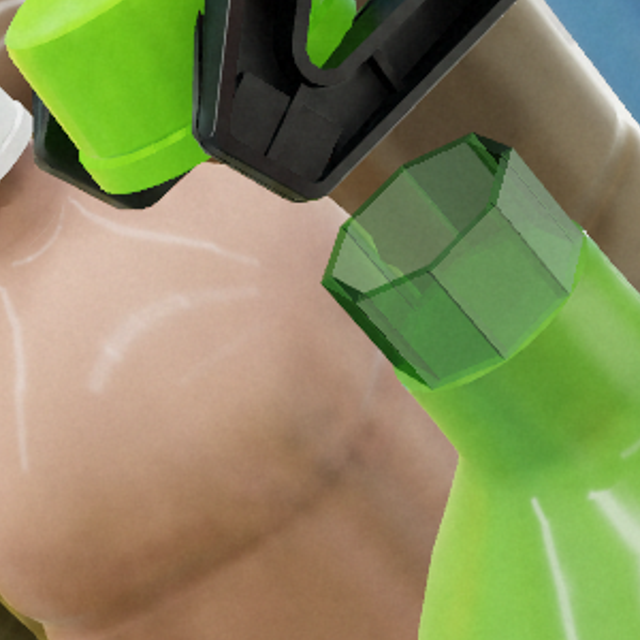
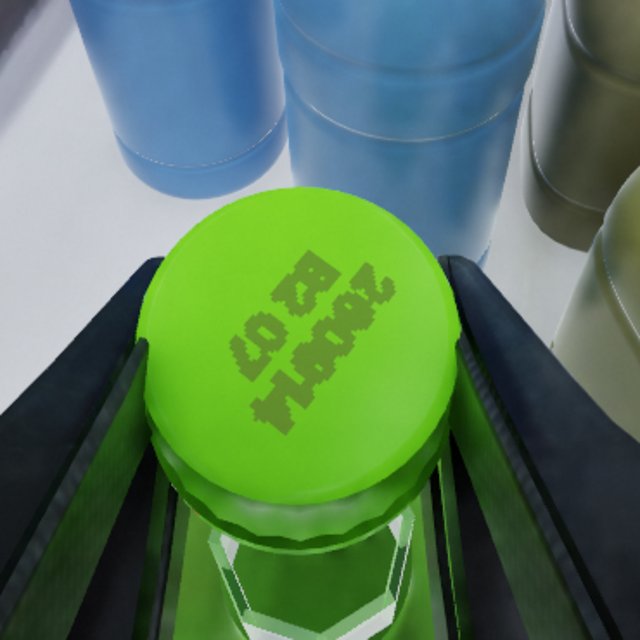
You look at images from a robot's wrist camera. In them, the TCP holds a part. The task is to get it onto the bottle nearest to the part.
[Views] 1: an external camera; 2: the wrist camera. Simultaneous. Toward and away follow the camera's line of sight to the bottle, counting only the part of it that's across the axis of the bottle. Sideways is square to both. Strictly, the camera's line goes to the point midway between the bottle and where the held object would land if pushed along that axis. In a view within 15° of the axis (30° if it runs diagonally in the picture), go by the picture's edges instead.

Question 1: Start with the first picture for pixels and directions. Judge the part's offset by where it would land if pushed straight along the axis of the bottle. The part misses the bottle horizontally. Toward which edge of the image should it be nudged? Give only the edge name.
right
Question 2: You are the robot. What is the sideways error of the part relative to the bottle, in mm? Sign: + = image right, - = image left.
-6.6 mm
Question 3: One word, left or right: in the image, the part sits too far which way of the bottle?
left
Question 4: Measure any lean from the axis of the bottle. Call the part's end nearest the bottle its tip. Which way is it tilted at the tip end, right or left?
left
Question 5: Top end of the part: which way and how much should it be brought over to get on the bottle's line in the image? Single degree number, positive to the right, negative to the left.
-3.7°
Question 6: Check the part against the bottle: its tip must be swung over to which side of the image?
Right
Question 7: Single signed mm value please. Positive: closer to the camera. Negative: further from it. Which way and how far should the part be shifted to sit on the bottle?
-3.6
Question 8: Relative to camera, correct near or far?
Far
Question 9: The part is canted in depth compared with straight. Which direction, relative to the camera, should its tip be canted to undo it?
Away from the camera
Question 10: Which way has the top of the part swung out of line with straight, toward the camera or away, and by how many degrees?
Away from the camera, 4.2°
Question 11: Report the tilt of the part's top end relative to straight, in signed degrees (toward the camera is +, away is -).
-4.2°
